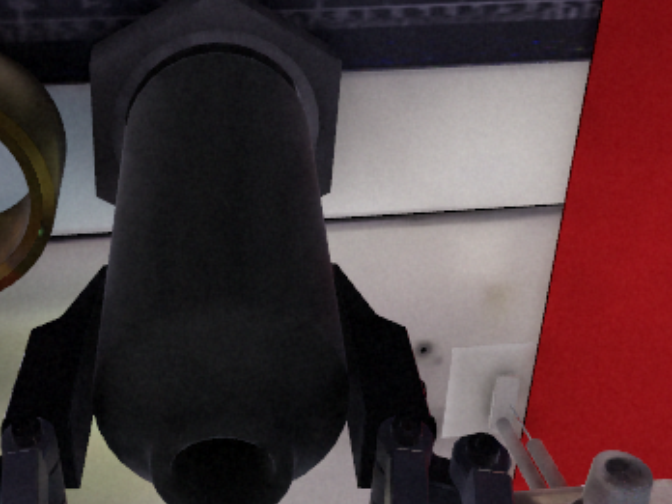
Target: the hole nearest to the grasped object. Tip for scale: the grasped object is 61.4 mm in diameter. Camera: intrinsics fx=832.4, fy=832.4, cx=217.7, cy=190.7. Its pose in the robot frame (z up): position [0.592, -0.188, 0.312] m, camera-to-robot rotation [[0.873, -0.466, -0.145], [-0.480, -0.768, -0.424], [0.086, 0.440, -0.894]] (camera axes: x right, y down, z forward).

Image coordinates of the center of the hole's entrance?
(216, 131)
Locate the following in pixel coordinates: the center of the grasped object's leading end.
(217, 137)
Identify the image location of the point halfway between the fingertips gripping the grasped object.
(220, 267)
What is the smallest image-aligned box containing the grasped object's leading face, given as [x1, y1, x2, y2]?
[127, 51, 307, 214]
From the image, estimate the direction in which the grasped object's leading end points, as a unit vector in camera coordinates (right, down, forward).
[-0.01, -0.50, 0.87]
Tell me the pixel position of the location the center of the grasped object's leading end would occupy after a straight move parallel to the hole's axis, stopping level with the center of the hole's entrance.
(216, 133)
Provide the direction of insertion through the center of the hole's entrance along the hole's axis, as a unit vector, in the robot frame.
[0.00, 0.00, -1.00]
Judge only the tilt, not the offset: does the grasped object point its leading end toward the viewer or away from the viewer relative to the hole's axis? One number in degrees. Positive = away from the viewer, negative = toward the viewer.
-3
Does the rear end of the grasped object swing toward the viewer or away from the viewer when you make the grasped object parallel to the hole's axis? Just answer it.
Toward
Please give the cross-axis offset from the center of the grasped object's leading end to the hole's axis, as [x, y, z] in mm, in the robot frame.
[0.1, 0.5, 0.0]
